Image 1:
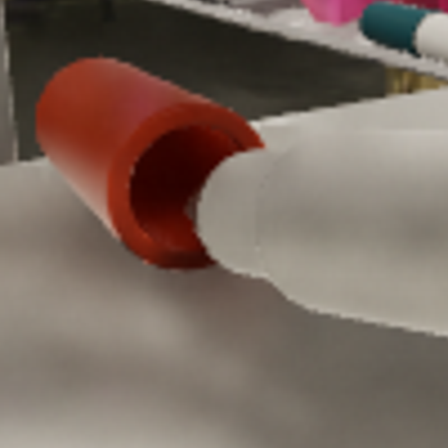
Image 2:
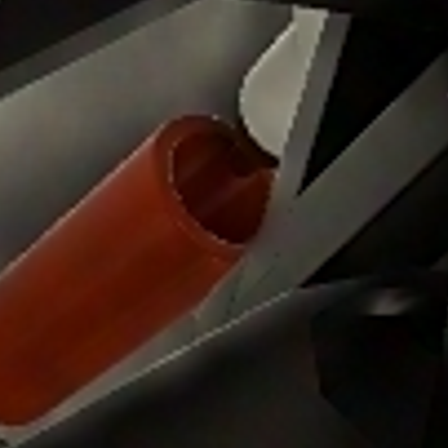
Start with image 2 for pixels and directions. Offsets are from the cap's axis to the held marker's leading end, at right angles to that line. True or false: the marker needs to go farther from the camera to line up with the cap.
False
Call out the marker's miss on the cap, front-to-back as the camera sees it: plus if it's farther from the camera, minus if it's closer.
+1 mm
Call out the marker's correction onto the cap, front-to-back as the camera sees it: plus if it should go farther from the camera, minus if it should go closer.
-1 mm
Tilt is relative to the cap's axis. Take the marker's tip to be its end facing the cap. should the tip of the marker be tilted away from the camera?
no
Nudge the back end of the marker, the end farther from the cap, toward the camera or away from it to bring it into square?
Away from it
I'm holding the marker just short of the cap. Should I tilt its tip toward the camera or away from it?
Toward the camera.
